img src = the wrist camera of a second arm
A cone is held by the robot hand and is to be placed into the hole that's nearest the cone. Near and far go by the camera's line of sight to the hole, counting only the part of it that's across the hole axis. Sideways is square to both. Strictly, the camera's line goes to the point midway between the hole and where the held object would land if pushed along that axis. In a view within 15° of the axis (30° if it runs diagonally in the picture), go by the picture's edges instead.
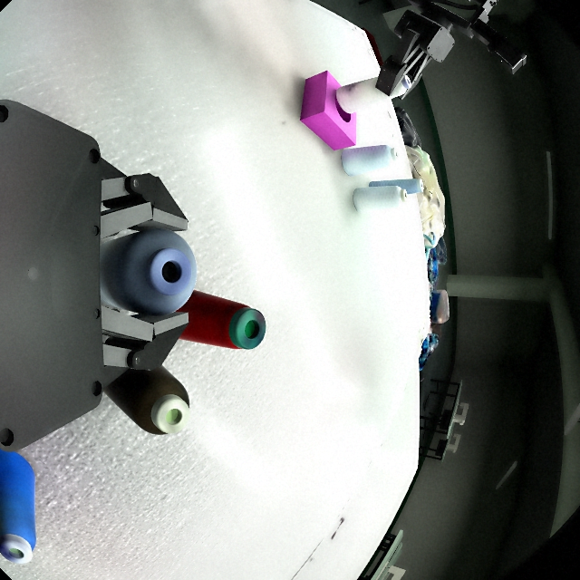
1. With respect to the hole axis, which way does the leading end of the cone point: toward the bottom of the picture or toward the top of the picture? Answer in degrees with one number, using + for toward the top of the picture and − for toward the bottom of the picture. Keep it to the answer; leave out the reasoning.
-2

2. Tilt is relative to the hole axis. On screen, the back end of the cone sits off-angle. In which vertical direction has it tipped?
Up

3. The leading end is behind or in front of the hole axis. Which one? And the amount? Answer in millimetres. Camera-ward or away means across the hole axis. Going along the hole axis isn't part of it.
Can't tell exactly from this view: probably between 13.0 mm in front and 6.0 mm behind. A closer look or another angle would help.

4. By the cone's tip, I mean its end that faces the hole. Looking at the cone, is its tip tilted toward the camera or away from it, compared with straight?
away

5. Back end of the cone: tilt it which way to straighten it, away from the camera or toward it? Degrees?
Away from the camera, 8°
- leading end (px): [344, 100]
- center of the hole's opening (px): [343, 108]
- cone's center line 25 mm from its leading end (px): [357, 96]
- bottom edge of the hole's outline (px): [348, 122]
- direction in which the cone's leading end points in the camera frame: [-0.68, -0.11, 0.73]
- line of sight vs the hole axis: 67°
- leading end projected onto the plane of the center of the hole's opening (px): [339, 102]
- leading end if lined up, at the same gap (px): [348, 106]
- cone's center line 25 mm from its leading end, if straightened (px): [358, 96]
